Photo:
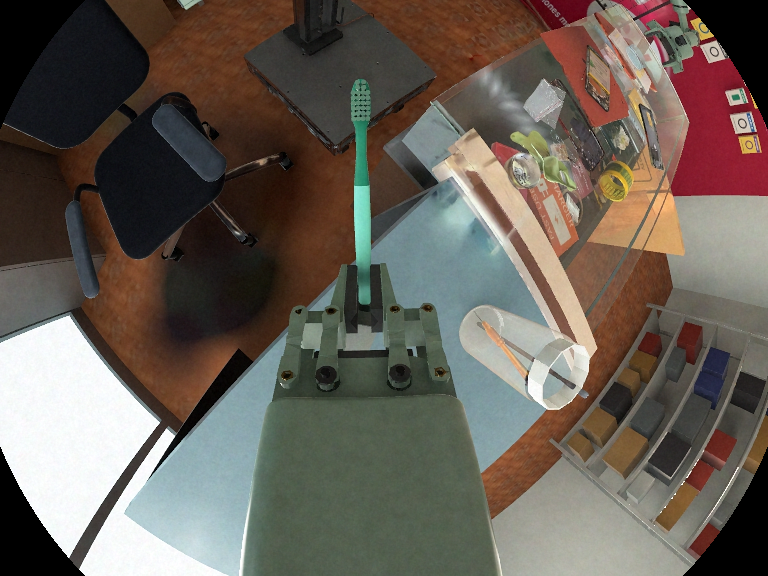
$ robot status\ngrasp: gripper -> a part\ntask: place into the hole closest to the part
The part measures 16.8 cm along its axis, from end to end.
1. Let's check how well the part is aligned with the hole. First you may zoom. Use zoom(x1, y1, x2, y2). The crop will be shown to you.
zoom(330, 240, 430, 340)
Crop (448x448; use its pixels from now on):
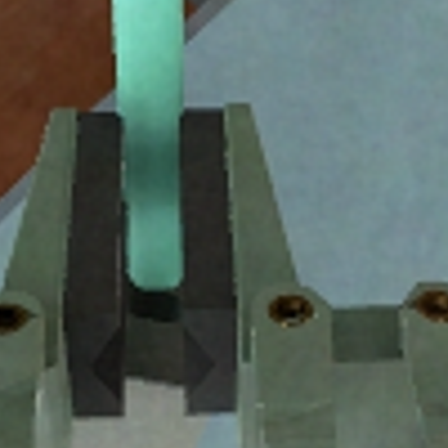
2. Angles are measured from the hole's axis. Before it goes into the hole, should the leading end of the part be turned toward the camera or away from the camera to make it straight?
toward
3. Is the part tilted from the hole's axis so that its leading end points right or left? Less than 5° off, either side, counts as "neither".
right
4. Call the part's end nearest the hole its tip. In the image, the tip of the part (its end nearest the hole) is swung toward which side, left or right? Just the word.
right
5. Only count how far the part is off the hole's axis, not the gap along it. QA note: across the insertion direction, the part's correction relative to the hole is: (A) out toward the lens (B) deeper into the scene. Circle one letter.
A
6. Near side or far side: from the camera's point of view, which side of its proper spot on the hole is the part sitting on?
Far side
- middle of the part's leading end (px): (157, 286)
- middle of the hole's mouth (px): (146, 302)
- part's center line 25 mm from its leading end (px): (153, 173)
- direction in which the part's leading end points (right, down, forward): [-0.01, 0.81, 0.59]
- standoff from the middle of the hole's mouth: 1.0 mm
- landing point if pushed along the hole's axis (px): (155, 290)
